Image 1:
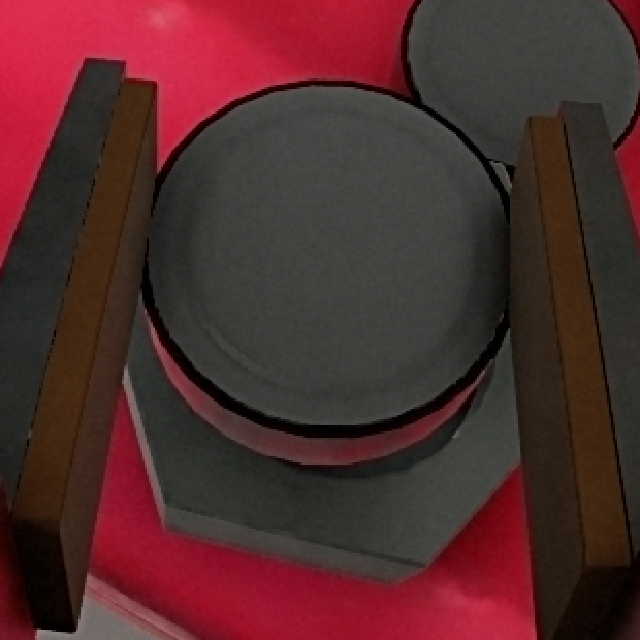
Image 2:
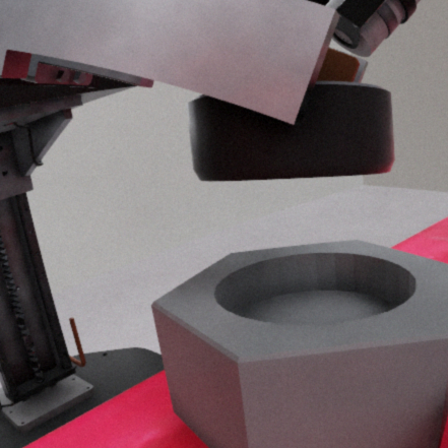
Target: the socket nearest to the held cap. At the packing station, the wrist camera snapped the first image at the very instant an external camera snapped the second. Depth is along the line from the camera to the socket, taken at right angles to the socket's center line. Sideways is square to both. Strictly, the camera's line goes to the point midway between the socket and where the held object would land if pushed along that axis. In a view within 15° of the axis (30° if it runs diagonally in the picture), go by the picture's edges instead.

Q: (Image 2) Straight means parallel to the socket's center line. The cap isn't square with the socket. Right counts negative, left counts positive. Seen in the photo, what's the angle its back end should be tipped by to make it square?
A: 2°
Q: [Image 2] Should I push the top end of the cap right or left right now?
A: Left
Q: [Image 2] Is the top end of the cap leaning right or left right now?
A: Right
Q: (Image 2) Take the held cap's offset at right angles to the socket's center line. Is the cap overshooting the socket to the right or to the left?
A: left
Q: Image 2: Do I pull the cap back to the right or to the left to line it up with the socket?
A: right
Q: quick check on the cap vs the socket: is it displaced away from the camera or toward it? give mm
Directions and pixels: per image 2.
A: away from the camera, 5 mm
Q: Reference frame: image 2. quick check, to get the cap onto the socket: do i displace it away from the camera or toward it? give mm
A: toward the camera, 5 mm
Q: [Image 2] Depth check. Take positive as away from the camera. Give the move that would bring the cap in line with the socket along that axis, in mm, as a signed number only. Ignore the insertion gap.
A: -5
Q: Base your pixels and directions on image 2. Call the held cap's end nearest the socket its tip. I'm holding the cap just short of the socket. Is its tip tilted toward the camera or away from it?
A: Toward the camera.
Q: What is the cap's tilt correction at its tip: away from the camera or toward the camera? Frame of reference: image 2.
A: The tip needs 4° away from the camera.
